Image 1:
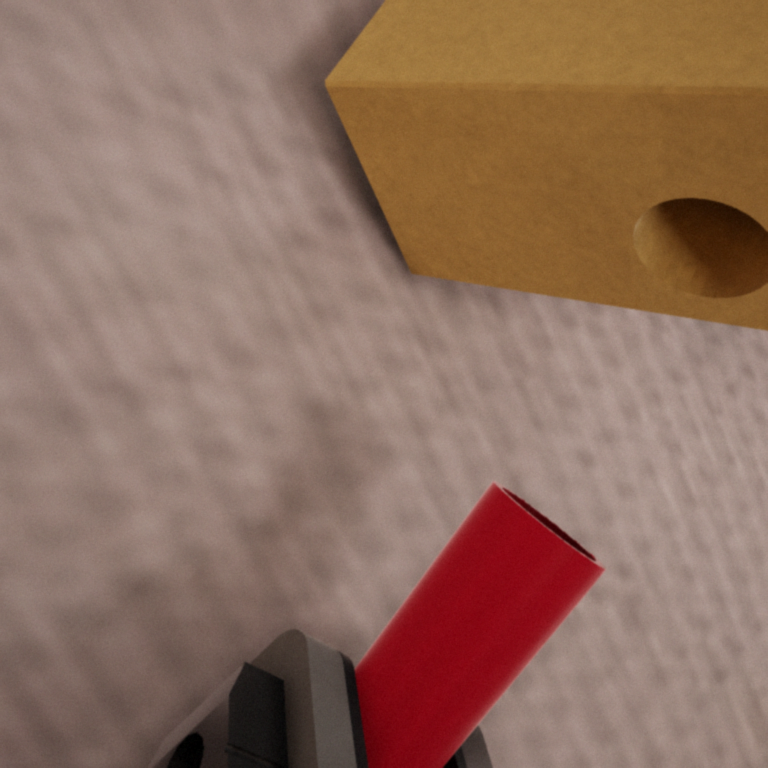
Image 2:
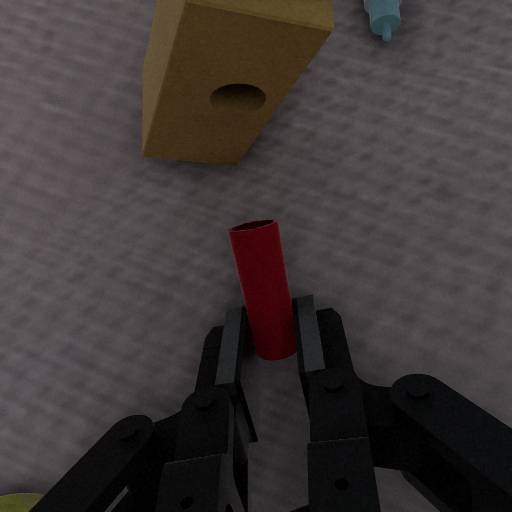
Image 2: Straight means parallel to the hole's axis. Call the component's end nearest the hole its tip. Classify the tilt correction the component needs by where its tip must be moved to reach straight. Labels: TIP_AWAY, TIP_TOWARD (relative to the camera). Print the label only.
TIP_AWAY
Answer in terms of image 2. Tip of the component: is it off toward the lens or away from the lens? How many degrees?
Toward the lens, 26°
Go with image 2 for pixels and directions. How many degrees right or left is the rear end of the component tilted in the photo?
9° right.
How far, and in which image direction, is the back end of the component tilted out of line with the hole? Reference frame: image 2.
9° to the right
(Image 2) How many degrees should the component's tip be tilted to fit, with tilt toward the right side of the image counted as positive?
9°
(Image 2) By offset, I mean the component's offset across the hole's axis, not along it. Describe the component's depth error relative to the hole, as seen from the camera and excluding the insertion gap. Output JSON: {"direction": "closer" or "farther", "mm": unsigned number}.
{"direction": "farther", "mm": 6.8}
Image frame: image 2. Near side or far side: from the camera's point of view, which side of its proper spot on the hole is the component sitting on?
Far side
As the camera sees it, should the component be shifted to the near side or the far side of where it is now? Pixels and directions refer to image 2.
the near side
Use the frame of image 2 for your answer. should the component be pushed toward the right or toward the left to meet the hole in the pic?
toward the left
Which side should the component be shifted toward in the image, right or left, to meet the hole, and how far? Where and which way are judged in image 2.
Left, 2.8 mm
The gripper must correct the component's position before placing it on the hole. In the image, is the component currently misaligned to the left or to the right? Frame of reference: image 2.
To the right
